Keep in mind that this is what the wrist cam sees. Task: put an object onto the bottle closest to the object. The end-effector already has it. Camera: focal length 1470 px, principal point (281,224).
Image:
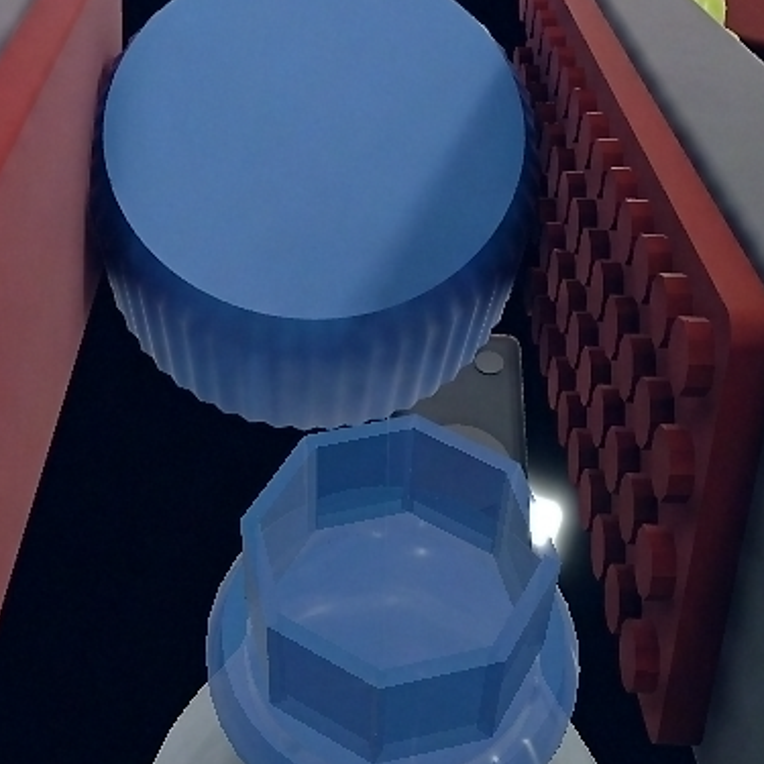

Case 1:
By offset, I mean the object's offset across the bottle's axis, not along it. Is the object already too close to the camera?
No
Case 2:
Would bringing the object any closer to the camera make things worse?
No
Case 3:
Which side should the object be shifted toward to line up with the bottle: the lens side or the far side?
the lens side
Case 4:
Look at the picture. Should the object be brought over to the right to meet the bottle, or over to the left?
right
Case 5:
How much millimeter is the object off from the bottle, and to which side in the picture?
7.4 mm to the left
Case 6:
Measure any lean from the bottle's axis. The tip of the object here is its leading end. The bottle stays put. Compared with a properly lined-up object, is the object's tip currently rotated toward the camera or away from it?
The tip is rotated 19° away from the camera.
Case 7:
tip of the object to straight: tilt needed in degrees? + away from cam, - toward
-19°
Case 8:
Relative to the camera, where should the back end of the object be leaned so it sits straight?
Away from the camera
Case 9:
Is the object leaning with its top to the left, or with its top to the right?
Top to the right
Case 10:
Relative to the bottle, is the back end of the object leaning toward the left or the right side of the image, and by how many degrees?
Toward the right side, 2 degrees
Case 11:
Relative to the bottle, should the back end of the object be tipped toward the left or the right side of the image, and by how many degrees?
Toward the left side, 2 degrees
